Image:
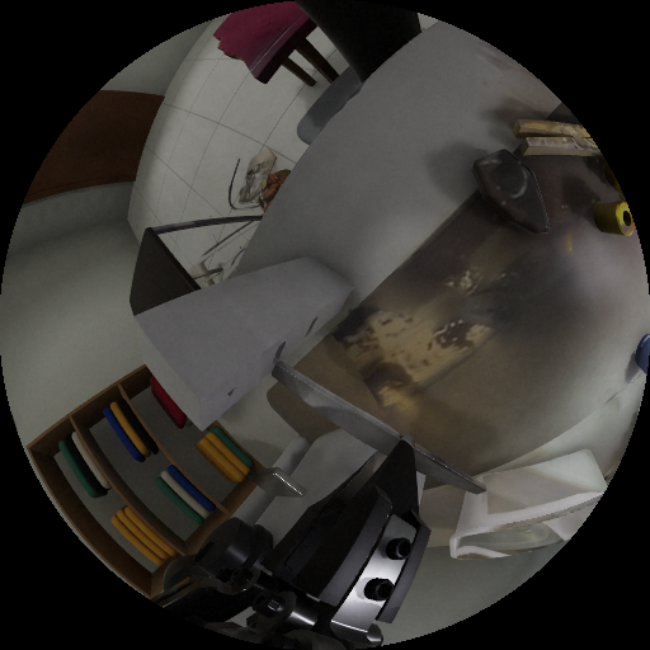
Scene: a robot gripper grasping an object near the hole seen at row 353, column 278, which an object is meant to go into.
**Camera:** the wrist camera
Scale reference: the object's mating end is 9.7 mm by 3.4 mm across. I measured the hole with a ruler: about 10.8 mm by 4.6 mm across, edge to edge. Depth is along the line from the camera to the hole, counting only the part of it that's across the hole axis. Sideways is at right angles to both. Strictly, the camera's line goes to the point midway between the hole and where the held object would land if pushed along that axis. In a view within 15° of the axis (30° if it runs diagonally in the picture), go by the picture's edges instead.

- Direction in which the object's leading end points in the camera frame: [-0.82, -0.53, 0.21]
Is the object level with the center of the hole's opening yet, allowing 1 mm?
Yes
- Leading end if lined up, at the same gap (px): [278, 353]
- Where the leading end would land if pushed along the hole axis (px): [275, 367]
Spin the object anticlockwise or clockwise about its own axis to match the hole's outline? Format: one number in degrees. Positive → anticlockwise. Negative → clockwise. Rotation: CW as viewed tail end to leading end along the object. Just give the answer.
11
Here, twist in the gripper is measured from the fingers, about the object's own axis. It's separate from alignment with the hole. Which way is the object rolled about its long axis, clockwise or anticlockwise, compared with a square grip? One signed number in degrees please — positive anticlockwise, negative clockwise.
-10
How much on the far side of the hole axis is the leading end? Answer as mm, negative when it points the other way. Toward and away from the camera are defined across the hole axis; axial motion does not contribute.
8.7
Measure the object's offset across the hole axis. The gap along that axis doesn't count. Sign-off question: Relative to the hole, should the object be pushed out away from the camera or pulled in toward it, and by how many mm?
In toward the camera, 8.7 mm
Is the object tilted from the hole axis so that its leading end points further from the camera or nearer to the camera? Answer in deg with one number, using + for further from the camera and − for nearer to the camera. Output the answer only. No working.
3
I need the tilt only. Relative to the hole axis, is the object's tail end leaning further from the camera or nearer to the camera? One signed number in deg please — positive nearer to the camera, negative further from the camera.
3
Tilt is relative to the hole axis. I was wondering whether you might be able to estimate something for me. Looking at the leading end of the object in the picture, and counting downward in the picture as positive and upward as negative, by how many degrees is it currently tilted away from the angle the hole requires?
+2°
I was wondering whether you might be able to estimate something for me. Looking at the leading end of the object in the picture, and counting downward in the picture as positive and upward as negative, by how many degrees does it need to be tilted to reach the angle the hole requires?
-2°
